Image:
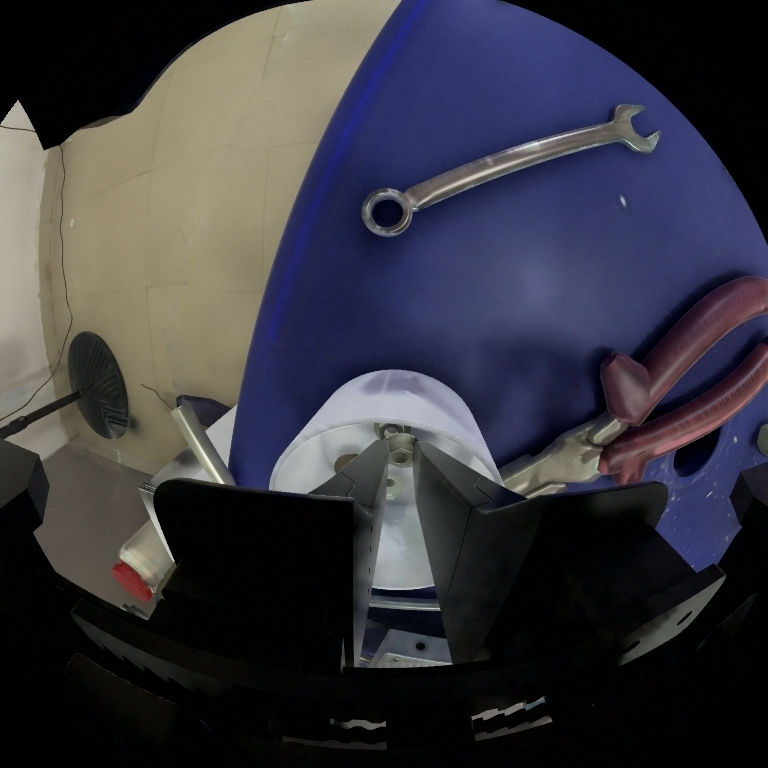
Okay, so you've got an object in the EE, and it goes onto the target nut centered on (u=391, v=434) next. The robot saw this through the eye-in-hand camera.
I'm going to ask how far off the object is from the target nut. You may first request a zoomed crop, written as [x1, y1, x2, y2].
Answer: [340, 400, 440, 500]
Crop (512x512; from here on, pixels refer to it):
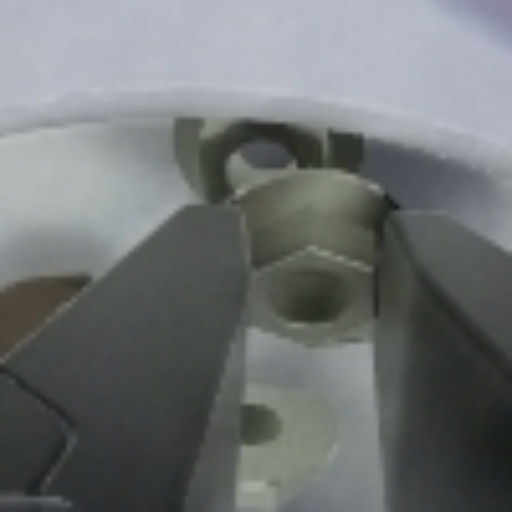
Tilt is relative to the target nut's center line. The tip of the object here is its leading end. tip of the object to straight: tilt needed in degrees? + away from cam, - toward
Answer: +12°
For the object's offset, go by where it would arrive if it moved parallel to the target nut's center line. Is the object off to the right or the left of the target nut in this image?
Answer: The right
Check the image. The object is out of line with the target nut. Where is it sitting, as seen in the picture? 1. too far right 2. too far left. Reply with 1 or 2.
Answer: 1
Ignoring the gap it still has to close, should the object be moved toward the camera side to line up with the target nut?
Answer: Yes
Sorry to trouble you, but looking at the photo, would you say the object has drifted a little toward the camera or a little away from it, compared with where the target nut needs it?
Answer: away
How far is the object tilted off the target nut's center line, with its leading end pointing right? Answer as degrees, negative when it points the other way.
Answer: -7
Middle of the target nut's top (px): [263, 175]
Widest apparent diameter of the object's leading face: 202 px
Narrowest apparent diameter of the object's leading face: 143 px
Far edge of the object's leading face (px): [293, 311]
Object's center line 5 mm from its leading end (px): [310, 294]
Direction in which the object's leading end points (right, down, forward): [0.00, -0.55, 0.84]
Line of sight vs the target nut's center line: 30 degrees
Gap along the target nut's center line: 4 mm
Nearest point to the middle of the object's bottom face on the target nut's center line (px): [258, 206]
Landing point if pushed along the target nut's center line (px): [311, 211]
